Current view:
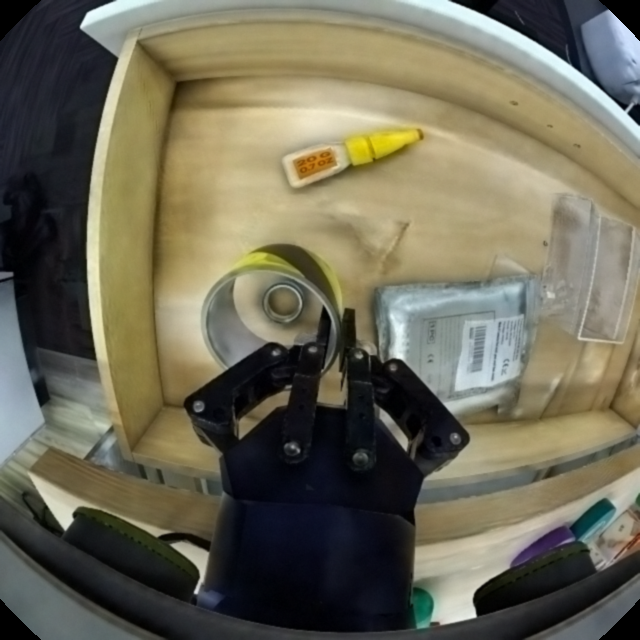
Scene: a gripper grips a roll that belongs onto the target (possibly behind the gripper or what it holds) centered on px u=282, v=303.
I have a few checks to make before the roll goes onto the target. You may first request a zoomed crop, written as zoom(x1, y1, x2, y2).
zoom(160, 190, 360, 390)
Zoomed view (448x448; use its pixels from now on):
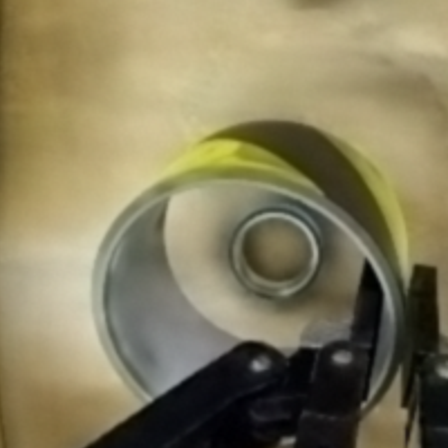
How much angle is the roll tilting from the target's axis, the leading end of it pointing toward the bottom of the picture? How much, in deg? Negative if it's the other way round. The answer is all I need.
-10.8
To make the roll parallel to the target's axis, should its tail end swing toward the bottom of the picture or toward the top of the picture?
up
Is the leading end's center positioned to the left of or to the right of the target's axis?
right
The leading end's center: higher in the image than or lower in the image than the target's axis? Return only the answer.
higher
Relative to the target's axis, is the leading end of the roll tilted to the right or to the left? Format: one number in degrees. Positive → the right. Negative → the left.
5.8
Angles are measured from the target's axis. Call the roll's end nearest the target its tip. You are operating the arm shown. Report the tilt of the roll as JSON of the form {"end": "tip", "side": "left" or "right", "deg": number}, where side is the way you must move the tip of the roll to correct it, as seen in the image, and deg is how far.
{"end": "tip", "side": "left", "deg": 5.8}
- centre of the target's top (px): [275, 254]
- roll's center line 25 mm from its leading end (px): [261, 280]
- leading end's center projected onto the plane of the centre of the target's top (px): [280, 235]
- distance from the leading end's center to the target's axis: 7.4 mm
